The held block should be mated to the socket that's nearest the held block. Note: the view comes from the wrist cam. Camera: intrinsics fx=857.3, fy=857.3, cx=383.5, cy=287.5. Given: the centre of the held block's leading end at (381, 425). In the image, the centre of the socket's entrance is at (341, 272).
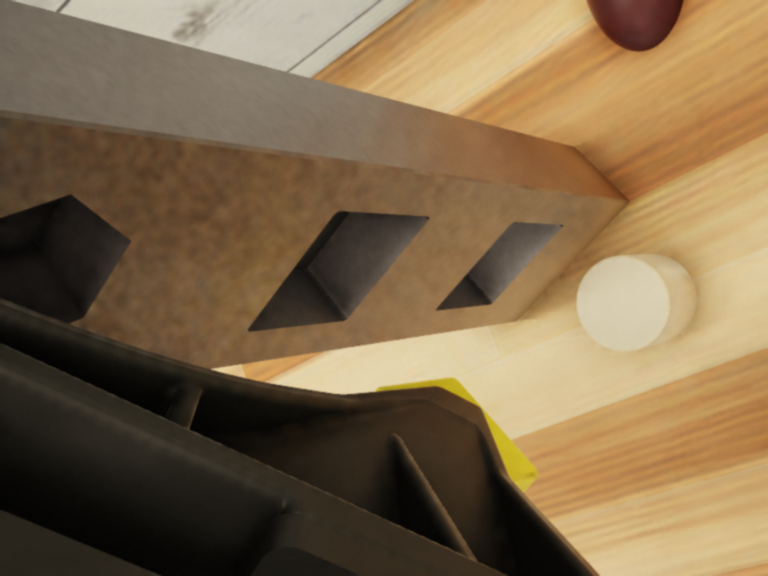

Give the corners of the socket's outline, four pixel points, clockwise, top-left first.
(337, 210), (431, 216), (345, 320), (245, 332)
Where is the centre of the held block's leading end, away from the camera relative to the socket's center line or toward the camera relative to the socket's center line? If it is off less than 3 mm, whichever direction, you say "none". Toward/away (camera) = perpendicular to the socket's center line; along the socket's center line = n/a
away
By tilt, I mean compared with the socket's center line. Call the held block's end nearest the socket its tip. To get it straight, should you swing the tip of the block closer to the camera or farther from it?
closer
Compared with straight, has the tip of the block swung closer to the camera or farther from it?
farther
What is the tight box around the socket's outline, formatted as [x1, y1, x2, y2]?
[245, 210, 431, 332]
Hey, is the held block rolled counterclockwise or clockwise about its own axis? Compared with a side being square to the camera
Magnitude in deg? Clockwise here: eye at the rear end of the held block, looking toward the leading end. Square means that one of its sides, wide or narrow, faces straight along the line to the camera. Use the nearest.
counterclockwise, 34°
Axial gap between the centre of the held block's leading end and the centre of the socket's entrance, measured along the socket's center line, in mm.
29 mm
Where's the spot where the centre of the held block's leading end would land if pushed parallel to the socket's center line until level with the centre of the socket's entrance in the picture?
(307, 327)
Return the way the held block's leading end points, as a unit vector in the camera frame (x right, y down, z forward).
[-0.57, -0.66, 0.49]
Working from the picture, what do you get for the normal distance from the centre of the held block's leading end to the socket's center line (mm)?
19 mm
